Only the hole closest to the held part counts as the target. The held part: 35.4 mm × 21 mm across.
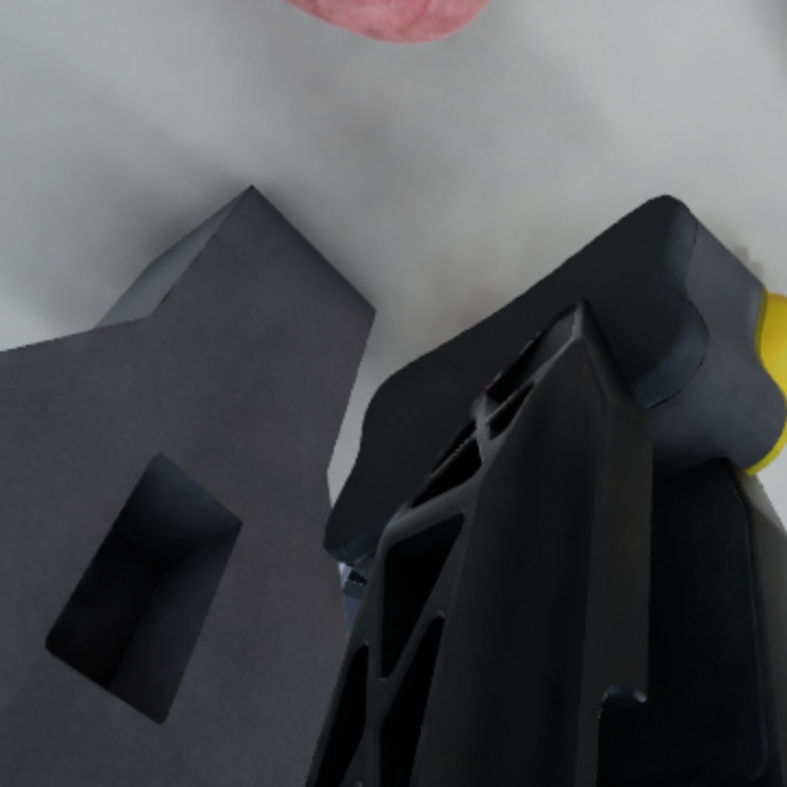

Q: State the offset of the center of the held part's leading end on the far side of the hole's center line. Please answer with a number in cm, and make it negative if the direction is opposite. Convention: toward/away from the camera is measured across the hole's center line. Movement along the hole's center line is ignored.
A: 1.83
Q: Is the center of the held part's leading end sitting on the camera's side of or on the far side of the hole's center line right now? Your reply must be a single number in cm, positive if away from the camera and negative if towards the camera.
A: 1.83
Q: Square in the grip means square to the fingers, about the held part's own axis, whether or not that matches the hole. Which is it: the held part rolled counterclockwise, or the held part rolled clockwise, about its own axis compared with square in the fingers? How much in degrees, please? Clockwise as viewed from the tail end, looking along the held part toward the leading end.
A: 0°
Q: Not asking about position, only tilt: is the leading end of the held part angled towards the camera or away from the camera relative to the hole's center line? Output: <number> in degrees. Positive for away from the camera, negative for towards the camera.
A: 11
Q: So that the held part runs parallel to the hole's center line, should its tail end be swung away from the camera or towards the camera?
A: Away
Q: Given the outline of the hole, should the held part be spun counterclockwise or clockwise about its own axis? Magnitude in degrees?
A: Clockwise, 1°
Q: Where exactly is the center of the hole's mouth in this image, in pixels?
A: (158, 573)
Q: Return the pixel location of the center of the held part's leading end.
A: (387, 496)
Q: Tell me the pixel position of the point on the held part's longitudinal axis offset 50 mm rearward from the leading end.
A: (613, 366)
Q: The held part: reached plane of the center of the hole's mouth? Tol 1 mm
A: No
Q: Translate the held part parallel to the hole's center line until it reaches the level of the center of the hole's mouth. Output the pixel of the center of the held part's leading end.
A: (251, 571)
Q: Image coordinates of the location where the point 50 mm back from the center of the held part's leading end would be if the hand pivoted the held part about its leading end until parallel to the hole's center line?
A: (637, 357)
